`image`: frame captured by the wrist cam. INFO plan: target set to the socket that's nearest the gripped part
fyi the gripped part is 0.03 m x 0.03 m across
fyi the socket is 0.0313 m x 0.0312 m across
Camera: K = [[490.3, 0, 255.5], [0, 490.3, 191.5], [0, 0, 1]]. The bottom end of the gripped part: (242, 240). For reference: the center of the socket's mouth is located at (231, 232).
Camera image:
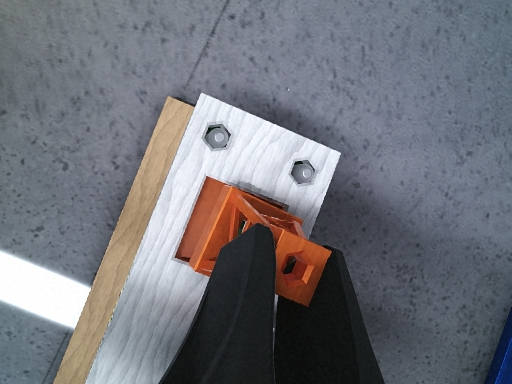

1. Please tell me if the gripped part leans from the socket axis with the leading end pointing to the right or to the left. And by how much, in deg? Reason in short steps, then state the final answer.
Leading end at (242, 240)
30 mm back along its center line: (279, 259)
If it were straight, that would be at (260, 252)
The difference has a component of 19.8 px to the right
At about 3.34 px/mm, that's 19.8 / 3.34 = 5.9 mm
Its tail end leans asin(5.9 / 30) = 11° that way, so its leading end points to the left
So: 11 degrees left

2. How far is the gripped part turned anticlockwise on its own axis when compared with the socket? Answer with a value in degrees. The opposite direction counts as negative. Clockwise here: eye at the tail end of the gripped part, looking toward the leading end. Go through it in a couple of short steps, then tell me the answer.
Across its leading end, its midline runs from (225, 279) to (260, 201)
Matched to the socket, that would run from (226, 280) to (258, 200)
So it's rolled about 3° clockwise
So: -3

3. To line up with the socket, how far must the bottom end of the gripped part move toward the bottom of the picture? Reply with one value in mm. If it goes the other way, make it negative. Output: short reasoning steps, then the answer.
Leading end at (242, 240), socket at (231, 232)
Gap along the axis ≈ 4.1 mm
Pushed straight in, it lands at (240, 238)
Its miss has a component of 7.0 px toward the bottom of the picture
Scale that way ≈ 2.79 px/mm
Offset = 7.0 / 2.79 = 2.5 mm
So: -2.5

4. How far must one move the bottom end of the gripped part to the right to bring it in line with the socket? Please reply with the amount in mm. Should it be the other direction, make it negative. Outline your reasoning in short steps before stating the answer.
Leading end at (242, 240), socket at (231, 232)
Gap along the axis ≈ 4.1 mm
Pushed straight in, it lands at (240, 238)
Its miss has a component of 9.3 px to the right
Scale that way ≈ 2.76 px/mm
Offset = 9.3 / 2.76 = 3.4 mm
So: -3.4

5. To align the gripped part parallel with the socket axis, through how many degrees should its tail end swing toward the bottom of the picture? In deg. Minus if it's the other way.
-5

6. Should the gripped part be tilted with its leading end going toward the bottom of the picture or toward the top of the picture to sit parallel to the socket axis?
Down
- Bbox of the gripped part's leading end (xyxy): [187, 183, 293, 293]
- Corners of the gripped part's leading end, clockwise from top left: (223, 183), (293, 217), (260, 293), (187, 264)
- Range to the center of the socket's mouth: 17.6 cm
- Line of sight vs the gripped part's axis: 24 degrees
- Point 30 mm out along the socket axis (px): (246, 242)
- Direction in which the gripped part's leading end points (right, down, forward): [-0.39, -0.10, 0.92]
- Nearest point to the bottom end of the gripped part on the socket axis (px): (233, 233)
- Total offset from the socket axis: 4.2 mm
